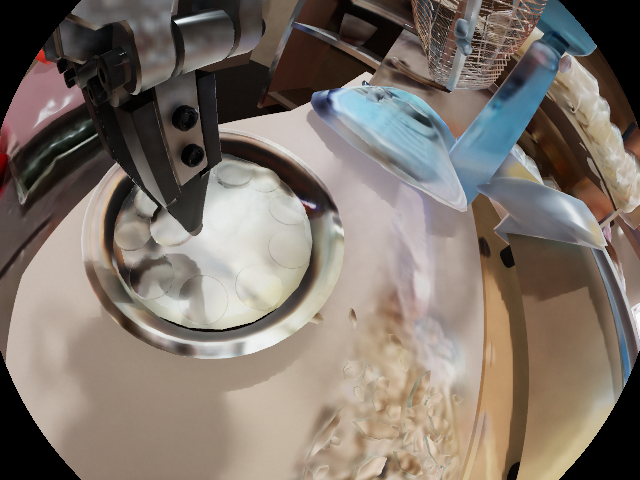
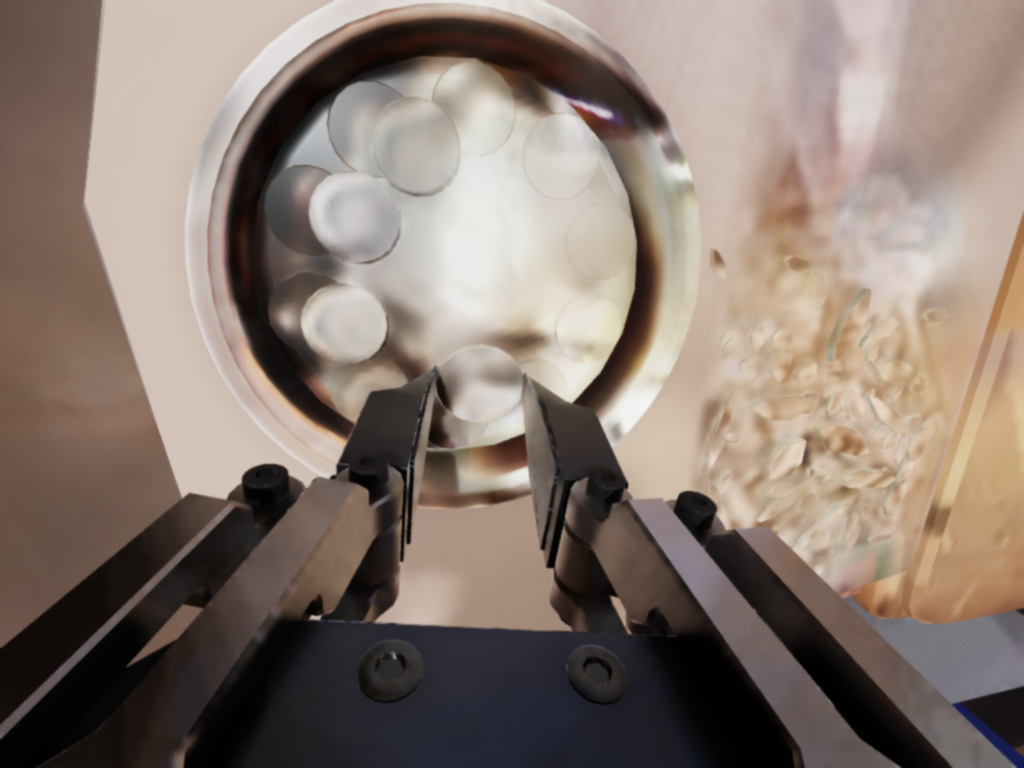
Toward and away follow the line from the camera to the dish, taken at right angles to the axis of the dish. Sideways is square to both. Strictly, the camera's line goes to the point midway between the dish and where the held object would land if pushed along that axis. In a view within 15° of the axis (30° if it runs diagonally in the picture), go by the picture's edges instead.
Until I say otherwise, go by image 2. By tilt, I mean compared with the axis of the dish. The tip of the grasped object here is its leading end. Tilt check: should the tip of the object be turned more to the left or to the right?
left
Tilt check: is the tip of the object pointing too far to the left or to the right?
right
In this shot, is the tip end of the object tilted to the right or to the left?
It's tilted to the right.
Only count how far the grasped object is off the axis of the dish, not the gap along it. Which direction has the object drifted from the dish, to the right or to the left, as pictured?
It has drifted to the left.
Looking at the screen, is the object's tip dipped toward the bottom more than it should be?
No
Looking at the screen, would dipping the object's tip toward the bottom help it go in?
Yes
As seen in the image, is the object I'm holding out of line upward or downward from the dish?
downward
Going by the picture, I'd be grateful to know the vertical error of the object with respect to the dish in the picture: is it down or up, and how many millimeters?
Down, 26 mm
